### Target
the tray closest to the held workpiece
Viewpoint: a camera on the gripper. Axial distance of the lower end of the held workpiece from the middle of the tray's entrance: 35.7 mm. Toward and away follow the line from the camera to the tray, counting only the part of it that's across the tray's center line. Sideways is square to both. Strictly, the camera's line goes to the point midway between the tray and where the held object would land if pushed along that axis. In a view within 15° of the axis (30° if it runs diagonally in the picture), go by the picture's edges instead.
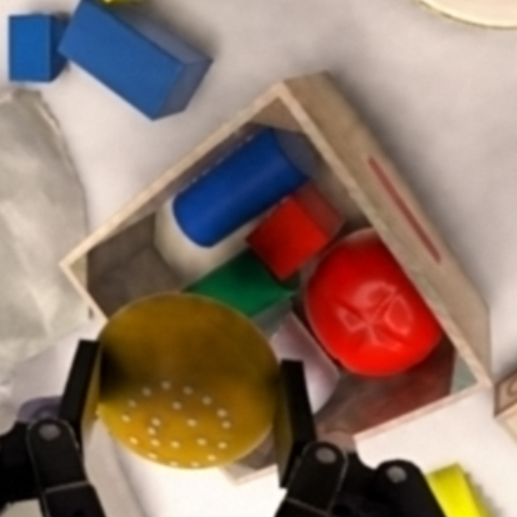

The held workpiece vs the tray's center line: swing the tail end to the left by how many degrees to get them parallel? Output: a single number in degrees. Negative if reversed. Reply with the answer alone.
12

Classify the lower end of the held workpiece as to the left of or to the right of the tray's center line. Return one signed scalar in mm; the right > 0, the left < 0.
-6.7

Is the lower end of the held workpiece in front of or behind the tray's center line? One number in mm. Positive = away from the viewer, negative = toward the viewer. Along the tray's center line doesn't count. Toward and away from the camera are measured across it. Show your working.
Leading end at (186, 377), tray at (254, 322)
Gap along the axis ≈ 35.7 mm
Pushed straight in, it lands at (226, 329)
Its miss has a component of 23.6 px away from the viewer
Scale that way ≈ 2.12 px/mm
Offset = 23.6 / 2.12 = 11.1 mm
=> 11.1

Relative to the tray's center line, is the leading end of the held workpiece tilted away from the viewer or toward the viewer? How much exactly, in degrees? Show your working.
Leading end at (186, 377)
20 mm back along its center line: (174, 411)
If it were straight, that would be at (158, 409)
The difference has a component of 6.8 px toward the viewer
At about 2.17 px/mm, that's 6.8 / 2.17 = 3.1 mm
Its tail end leans asin(3.1 / 20) = 9° that way, so its leading end points away from the viewer
=> Away, 9°
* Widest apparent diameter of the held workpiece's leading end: 189 px
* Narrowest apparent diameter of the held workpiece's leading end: 154 px
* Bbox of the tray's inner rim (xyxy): [68, 93, 477, 480]
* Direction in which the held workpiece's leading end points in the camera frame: [0.10, -0.34, 0.94]
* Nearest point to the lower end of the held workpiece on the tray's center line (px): (217, 370)
